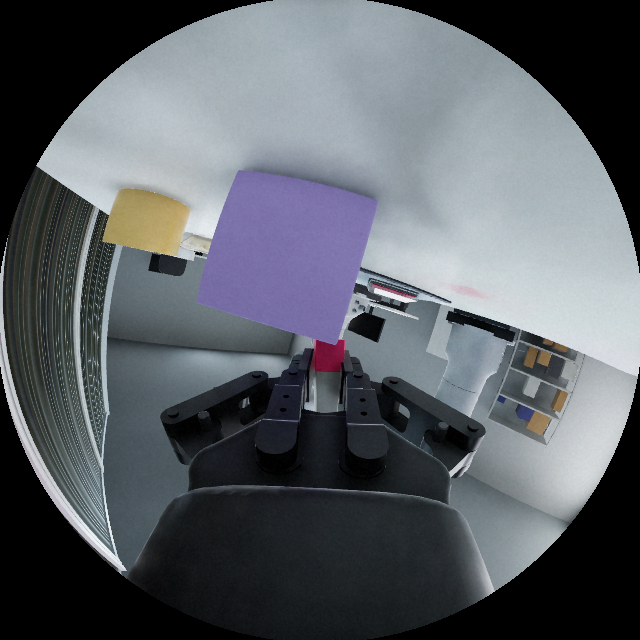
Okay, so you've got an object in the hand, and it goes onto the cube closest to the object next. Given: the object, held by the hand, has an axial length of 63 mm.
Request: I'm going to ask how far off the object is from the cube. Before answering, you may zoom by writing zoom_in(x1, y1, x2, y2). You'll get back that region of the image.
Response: zoom_in(70, 160, 450, 540)
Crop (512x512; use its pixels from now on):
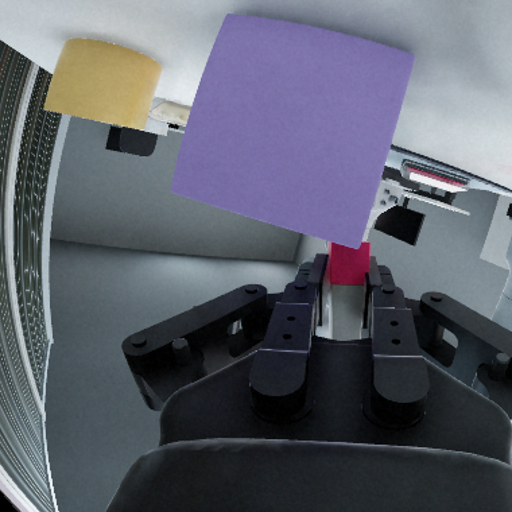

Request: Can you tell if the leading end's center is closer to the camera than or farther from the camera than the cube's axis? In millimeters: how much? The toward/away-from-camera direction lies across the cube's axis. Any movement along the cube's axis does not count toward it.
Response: Unclear from this view: somewhere between 14 mm farther and 26 mm farther. I'd look again from closer, or from another side.

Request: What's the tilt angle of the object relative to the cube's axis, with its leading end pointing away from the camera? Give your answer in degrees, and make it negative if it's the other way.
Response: 12

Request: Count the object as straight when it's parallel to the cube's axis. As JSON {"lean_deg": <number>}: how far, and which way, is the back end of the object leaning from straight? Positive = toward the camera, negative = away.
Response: {"lean_deg": 12}

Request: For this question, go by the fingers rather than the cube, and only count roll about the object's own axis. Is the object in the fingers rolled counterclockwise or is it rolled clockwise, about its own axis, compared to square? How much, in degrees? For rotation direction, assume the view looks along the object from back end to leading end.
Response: 6 degrees clockwise

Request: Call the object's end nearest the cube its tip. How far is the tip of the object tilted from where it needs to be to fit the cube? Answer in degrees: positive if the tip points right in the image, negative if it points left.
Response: -14°

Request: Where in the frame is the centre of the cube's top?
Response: (278, 208)

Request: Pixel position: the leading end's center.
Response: (346, 240)

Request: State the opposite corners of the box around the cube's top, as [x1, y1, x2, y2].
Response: [168, 185, 359, 250]

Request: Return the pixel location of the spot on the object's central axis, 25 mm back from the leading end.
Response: (344, 289)

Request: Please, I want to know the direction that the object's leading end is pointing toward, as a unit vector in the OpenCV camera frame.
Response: [0.04, -1.00, 0.07]

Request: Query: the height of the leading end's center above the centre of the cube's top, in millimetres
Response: 9

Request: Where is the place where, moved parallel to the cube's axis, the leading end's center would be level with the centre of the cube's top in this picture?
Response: (352, 223)
